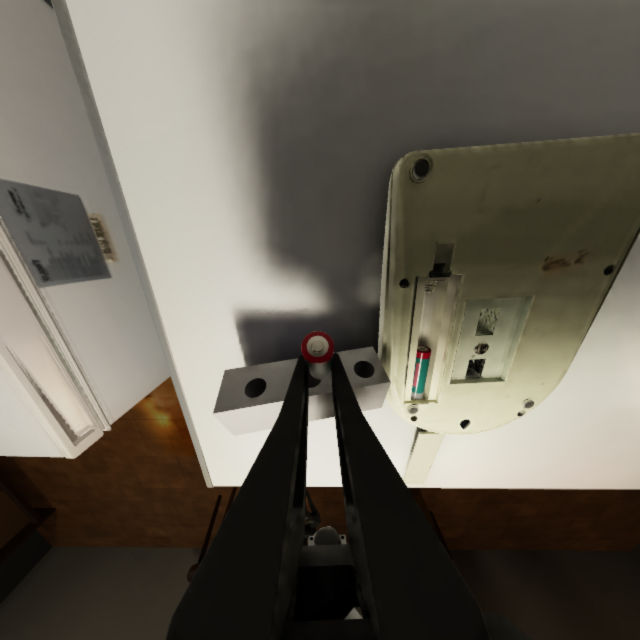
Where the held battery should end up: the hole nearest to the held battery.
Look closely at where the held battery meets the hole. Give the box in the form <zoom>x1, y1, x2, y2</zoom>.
<zoom>230, 270, 380, 420</zoom>
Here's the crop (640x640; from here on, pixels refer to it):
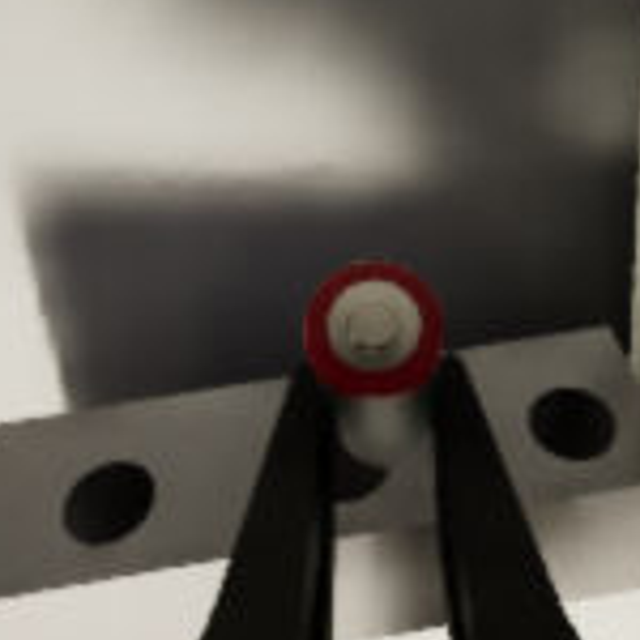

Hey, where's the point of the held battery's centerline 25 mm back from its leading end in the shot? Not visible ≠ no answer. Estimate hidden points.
[380, 382]

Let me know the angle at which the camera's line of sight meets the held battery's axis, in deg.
10.7

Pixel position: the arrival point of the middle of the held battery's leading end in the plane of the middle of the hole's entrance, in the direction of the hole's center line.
[390, 491]

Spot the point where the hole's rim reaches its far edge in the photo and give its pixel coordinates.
[343, 423]

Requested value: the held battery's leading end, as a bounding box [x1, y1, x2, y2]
[338, 375, 429, 467]

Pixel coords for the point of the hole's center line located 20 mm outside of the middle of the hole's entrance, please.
[337, 391]

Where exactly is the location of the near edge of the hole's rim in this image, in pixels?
[350, 501]

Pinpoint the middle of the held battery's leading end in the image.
[384, 420]

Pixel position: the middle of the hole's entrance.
[346, 461]

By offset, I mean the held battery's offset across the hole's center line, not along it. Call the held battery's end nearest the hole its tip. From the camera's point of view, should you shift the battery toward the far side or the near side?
The far side

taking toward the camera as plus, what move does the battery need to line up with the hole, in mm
-7.0 mm

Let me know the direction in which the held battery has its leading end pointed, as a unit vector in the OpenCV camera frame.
[0.02, 0.43, 0.90]

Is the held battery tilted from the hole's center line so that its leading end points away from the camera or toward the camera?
away

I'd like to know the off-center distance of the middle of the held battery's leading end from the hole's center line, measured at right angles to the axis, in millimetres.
9.8
